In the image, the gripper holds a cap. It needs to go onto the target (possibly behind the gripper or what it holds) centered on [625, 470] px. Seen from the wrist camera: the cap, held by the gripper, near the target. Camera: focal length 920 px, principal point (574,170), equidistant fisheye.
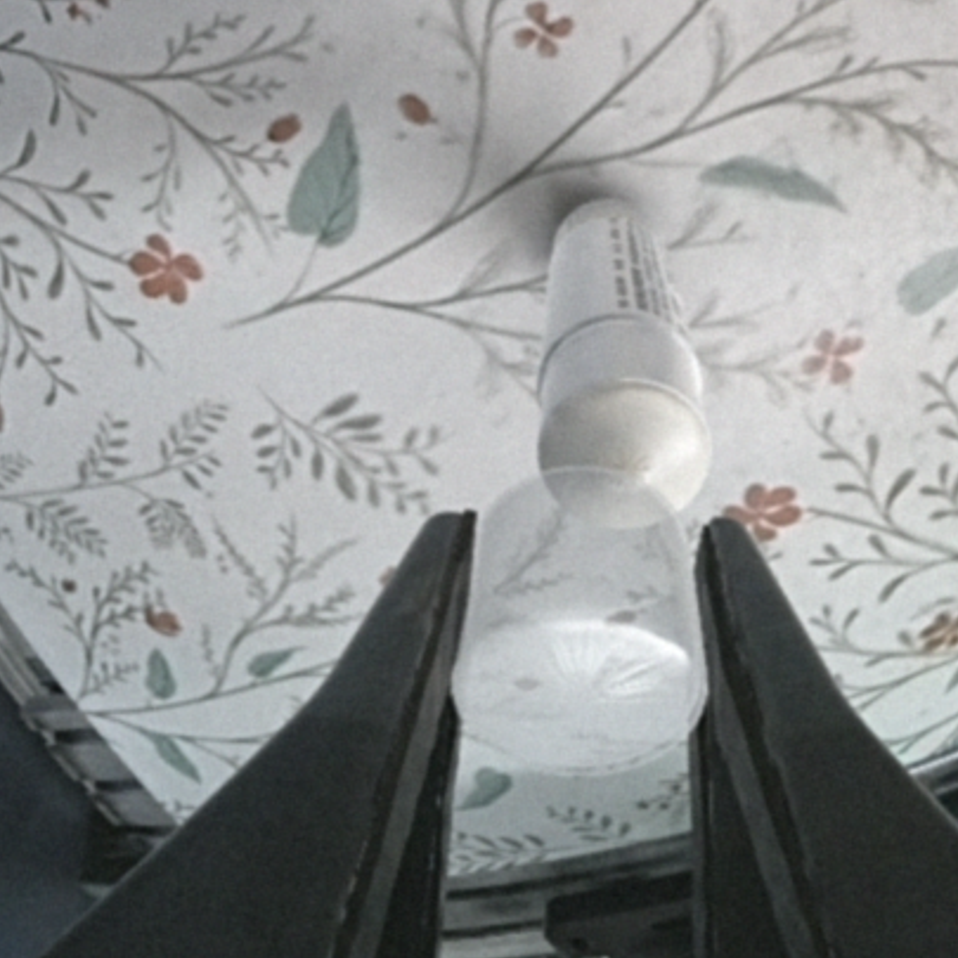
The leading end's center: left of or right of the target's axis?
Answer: Left

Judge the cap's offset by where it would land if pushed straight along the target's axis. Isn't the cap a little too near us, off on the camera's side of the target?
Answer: No

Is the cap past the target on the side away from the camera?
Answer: Yes

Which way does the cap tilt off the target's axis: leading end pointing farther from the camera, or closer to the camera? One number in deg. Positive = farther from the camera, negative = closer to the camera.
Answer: +1.1

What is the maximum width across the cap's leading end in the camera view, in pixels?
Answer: 215 px

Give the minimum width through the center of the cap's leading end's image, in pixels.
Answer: 169 px

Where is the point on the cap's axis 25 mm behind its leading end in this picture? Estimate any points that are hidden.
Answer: (579,699)

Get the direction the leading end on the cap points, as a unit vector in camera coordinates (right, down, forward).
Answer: [0.01, -0.21, 0.98]

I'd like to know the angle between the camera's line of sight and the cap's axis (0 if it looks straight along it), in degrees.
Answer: 36.0°

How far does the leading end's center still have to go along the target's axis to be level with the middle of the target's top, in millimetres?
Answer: 12.6 mm

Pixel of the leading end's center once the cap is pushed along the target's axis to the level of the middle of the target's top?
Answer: (581,499)

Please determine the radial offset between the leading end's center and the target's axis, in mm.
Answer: 7.4 mm
